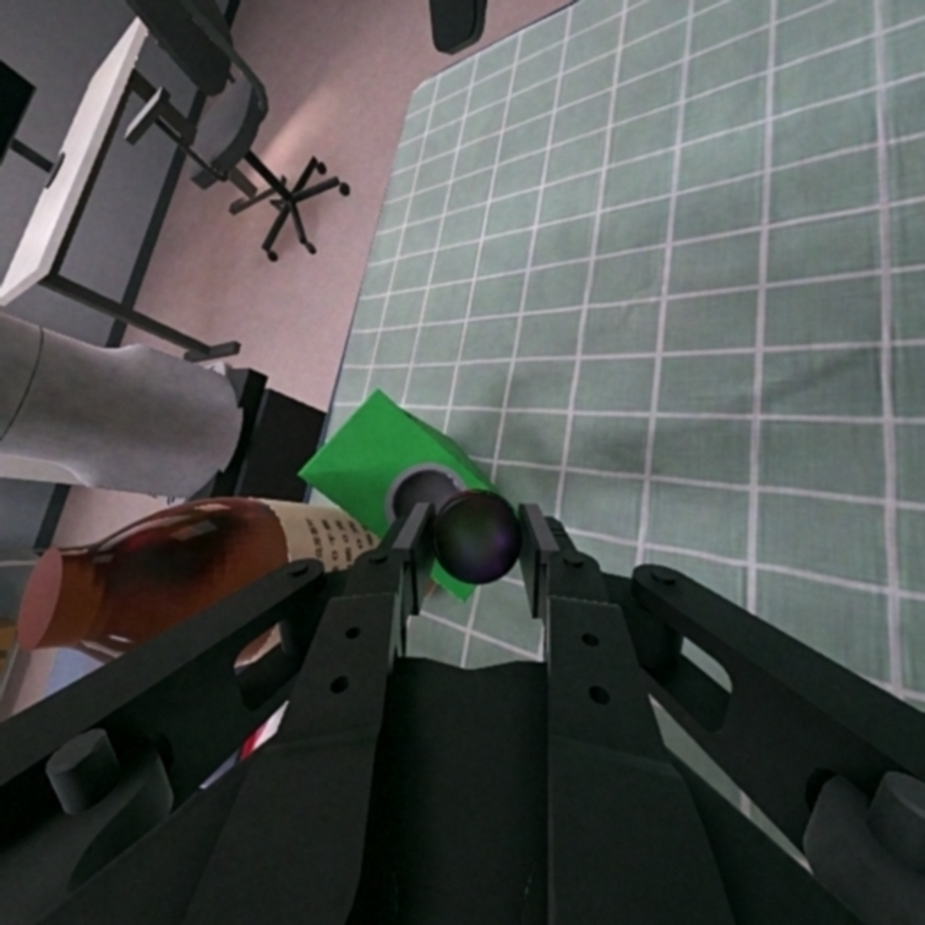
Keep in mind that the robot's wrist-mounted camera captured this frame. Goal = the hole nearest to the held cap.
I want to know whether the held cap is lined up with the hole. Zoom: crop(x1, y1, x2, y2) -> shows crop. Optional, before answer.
crop(380, 430, 570, 620)
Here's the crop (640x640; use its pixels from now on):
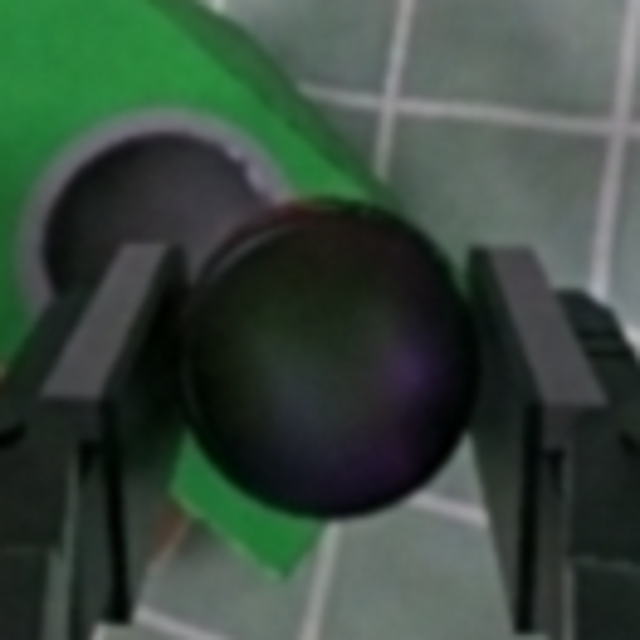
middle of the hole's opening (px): (164, 252)
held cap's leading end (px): (326, 341)
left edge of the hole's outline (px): (40, 257)
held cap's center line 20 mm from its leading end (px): (326, 362)
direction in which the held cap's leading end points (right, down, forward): [0.04, 0.11, 0.99]
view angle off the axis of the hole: 14°
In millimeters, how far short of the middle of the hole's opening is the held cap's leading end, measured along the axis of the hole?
Hard to tell when looking along the axis: probably 35 to 52 mm. A side view would settle it.
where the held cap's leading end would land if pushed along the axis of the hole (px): (259, 270)
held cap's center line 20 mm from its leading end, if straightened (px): (380, 399)
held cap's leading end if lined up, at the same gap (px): (203, 319)
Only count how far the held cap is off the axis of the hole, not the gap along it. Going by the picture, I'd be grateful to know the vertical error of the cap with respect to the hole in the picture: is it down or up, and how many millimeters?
Down, 3.5 mm
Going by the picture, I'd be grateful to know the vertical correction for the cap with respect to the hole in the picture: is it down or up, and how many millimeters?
Up, 3.5 mm
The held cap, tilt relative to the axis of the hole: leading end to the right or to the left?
right
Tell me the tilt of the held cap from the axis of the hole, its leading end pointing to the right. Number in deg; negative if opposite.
15
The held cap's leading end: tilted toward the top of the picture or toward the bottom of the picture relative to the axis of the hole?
down
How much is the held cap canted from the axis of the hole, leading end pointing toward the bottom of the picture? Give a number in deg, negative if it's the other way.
11
